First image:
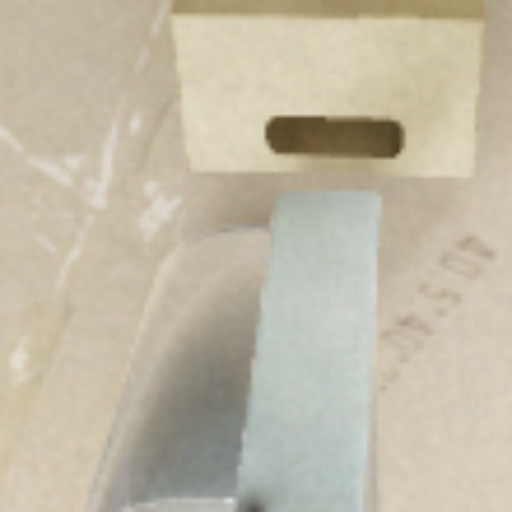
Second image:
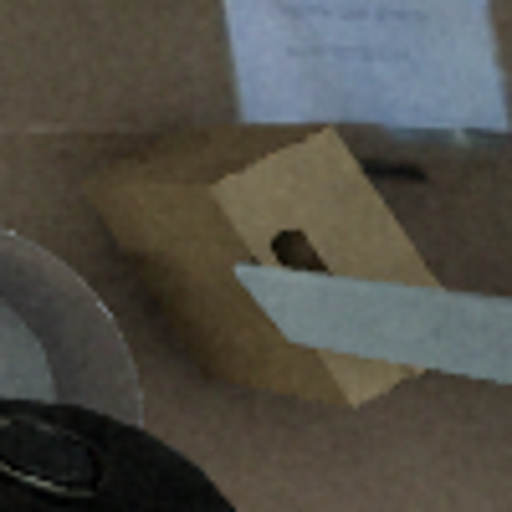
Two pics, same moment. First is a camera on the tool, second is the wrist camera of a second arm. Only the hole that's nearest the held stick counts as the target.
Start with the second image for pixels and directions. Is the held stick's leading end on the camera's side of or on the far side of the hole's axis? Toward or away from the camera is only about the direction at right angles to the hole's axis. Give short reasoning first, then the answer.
The second image: leading end at (266, 302), hole at (315, 283)
The first image: leading end at (327, 197), hole at (334, 137)
Let g be the gap along the axis, d the offset away from the second image's camera, and s the offset downward in the second image
s ≈ 5.9 mm
In the second image it looks -9.6 mm out along the axis: 0.55 g + 0.84 d - 0.01 s = -9.6
In the first image it looks 11.8 mm out along the axis: 0.61 g - 0.71 d + 0.34 s = 11.8
Solving: g = 1.6 mm, d = -12.4 mm
=> Camera's side
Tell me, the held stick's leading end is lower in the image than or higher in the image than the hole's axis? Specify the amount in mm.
5.9 mm lower
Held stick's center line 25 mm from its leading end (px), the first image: (317, 289)
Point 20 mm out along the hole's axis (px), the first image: (327, 206)
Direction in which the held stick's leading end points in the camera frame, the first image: [0.05, -0.74, 0.68]
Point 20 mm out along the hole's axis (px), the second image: (375, 290)
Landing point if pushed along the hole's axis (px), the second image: (262, 302)
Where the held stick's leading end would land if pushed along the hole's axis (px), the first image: (328, 192)
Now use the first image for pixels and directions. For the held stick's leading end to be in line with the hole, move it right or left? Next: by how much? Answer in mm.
0.1 mm right
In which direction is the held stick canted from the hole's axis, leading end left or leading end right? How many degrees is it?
0°
